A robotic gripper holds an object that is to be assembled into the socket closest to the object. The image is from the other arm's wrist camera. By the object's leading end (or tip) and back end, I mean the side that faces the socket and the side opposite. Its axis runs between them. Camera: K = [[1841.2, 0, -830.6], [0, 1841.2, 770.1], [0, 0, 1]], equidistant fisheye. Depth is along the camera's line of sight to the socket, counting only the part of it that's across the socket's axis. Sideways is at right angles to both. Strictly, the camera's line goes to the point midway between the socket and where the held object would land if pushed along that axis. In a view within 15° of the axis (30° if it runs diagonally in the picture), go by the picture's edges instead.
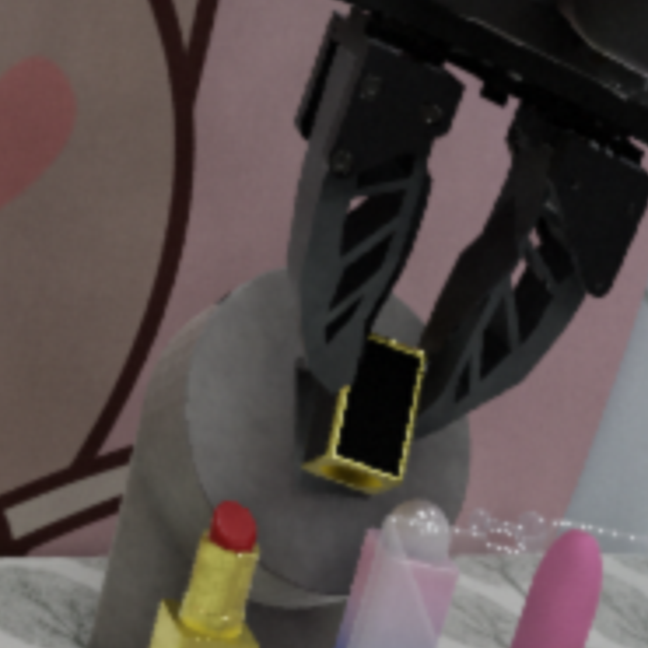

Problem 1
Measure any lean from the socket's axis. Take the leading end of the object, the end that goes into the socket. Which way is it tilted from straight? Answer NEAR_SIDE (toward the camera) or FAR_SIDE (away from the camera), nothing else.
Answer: FAR_SIDE

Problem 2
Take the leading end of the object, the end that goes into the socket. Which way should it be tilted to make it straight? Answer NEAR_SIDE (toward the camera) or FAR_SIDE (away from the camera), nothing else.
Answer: NEAR_SIDE

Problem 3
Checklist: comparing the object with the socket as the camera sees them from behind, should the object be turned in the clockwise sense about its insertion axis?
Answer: No
